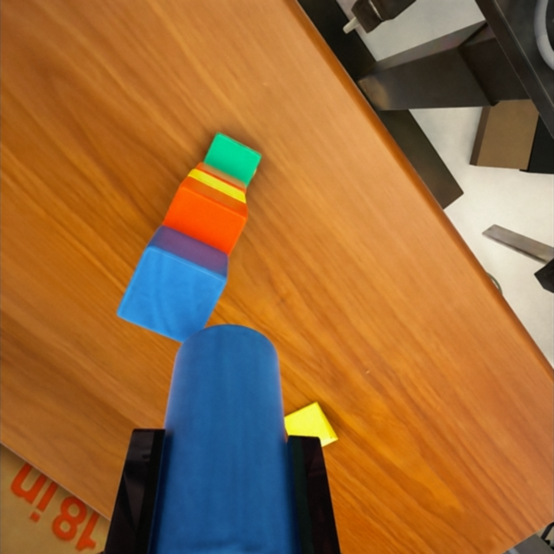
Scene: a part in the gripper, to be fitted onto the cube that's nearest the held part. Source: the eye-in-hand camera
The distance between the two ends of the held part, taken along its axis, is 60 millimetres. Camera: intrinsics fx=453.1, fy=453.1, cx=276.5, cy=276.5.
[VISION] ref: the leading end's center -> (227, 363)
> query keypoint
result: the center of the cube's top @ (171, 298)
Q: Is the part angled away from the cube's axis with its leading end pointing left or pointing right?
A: left

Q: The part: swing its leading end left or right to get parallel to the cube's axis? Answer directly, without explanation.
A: right

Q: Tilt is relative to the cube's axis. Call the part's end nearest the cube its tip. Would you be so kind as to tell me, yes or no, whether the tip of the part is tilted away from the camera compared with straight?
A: No

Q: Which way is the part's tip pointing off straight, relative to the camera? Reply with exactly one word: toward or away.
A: toward

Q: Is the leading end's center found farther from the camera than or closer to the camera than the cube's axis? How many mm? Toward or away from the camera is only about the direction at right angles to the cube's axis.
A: farther, 3.7 mm

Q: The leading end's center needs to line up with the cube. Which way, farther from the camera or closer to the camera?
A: closer
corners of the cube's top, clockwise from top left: (146, 243), (229, 280), (194, 349), (113, 317)
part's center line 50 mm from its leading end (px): (221, 539)
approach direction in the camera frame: [-0.09, -0.34, 0.94]
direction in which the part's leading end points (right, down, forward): [-0.07, -0.54, 0.84]
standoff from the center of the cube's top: 30.8 mm
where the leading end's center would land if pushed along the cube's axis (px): (228, 318)
